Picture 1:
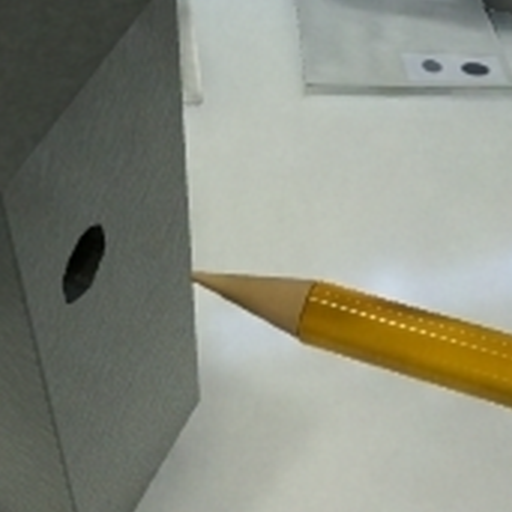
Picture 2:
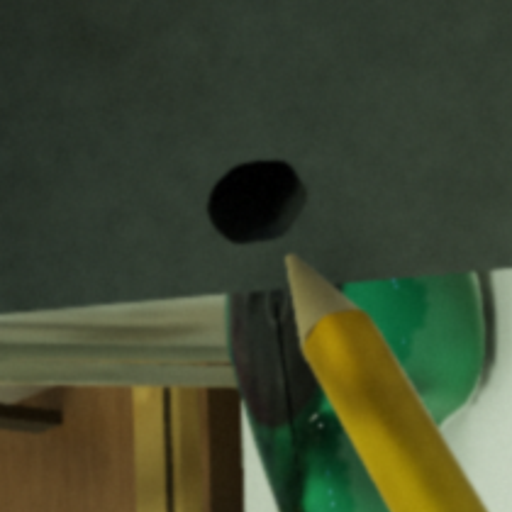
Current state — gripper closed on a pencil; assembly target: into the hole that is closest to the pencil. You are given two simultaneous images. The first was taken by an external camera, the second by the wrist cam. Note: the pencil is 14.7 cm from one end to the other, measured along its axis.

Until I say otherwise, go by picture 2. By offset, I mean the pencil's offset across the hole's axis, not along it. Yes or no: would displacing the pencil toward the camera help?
No
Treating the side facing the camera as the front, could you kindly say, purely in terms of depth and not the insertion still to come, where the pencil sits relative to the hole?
In front of it
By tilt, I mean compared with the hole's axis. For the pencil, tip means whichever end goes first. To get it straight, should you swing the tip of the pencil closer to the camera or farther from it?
closer
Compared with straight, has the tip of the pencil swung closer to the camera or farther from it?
farther
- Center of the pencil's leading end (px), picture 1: (190,275)
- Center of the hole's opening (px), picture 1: (84,264)
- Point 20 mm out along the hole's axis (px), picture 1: (238,325)
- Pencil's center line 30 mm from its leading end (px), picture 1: (460,355)
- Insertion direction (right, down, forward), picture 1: [-0.82, -0.32, 0.47]
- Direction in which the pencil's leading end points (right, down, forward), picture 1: [-0.85, -0.25, 0.46]
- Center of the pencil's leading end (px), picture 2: (290,256)
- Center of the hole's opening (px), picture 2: (258,202)
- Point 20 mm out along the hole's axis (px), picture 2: (330,328)
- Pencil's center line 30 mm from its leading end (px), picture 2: (405,453)
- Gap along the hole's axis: 13 mm
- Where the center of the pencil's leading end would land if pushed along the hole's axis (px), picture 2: (245,178)
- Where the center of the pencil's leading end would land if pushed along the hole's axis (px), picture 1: (95,238)
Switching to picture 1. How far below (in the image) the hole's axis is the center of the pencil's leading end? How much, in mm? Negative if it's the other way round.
-3
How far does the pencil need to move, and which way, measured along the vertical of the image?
3 mm toward the bottom
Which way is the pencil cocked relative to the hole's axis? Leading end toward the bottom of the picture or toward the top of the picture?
Down
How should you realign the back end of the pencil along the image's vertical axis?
Tilt it down
